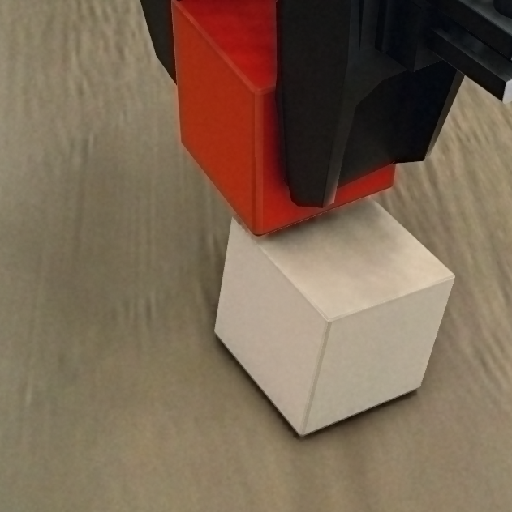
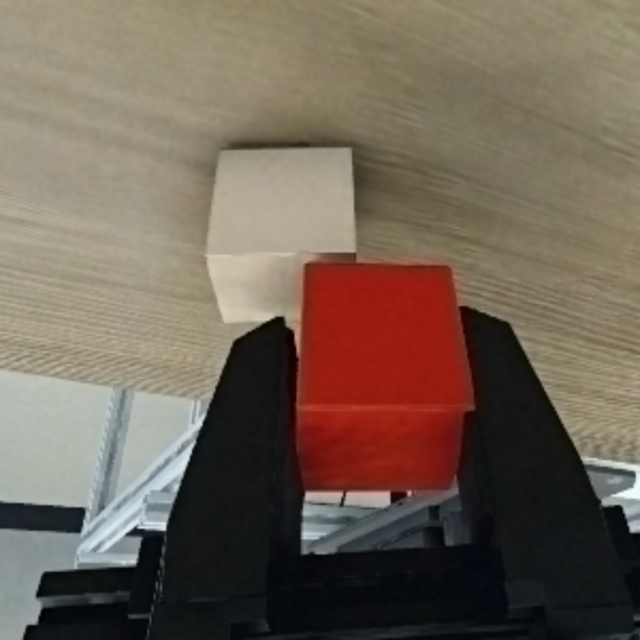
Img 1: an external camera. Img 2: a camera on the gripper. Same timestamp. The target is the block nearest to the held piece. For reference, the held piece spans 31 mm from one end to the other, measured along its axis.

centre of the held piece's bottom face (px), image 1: (286, 164)
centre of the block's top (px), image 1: (343, 244)
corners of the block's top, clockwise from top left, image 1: (229, 213), (355, 180), (458, 275), (329, 320)
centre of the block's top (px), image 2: (285, 290)
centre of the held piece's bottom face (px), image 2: (372, 308)
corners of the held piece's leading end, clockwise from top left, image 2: (303, 259), (452, 264), (432, 350), (299, 348)
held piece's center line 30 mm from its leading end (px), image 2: (379, 450)
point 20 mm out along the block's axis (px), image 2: (281, 384)
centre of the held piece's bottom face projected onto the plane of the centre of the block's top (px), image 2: (370, 285)
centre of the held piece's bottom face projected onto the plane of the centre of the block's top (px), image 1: (281, 187)
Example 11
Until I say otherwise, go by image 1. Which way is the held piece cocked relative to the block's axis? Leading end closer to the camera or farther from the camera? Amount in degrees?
farther, 8 deg
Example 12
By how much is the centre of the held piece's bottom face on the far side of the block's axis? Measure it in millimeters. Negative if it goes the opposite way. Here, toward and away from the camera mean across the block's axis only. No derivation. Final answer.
12.8
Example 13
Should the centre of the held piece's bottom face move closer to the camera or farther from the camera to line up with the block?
closer
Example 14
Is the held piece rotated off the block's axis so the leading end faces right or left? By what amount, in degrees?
right, 7 deg
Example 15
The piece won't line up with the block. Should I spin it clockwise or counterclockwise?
Spin it 4° counterclockwise.
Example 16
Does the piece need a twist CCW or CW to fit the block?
It needs a 4° twist CCW.
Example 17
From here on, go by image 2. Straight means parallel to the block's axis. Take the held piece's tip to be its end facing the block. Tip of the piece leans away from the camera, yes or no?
Yes
